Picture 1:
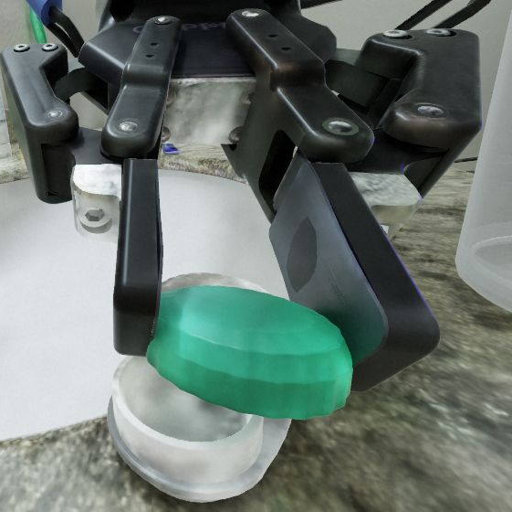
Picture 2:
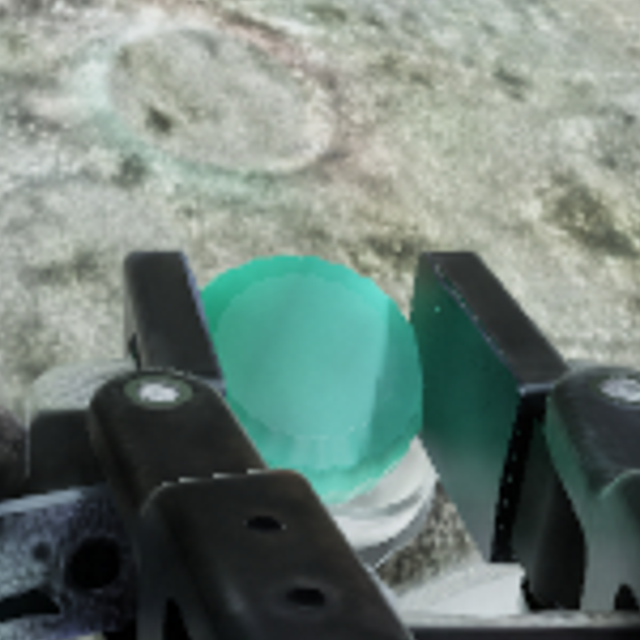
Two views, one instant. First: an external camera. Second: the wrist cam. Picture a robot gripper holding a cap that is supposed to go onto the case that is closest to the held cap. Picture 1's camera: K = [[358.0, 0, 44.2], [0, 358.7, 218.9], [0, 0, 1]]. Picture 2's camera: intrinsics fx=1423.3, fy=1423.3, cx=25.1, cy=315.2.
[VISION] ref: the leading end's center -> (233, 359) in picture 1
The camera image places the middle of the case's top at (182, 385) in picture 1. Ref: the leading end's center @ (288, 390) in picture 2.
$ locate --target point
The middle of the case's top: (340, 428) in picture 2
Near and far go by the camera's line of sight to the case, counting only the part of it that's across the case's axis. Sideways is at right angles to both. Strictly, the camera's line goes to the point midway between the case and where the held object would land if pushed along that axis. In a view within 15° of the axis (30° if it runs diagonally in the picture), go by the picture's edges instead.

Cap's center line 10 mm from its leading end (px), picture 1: (237, 306)
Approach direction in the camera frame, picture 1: [0.13, 0.95, 0.29]
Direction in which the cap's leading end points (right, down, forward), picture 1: [0.00, 0.99, 0.14]
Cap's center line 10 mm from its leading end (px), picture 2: (305, 354)
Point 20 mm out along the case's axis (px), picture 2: (390, 332)
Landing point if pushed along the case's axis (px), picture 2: (273, 421)
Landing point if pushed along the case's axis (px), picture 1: (232, 390)

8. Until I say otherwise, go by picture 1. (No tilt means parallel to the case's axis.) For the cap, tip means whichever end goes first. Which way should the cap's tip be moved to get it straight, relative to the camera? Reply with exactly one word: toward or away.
away

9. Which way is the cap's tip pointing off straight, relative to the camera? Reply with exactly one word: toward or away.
toward

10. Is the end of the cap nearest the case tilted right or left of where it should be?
left

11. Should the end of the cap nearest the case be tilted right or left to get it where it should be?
right

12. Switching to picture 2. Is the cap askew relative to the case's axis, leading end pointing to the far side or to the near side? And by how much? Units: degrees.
12 degrees to the far side

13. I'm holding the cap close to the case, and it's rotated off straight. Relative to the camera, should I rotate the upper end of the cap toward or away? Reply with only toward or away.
away
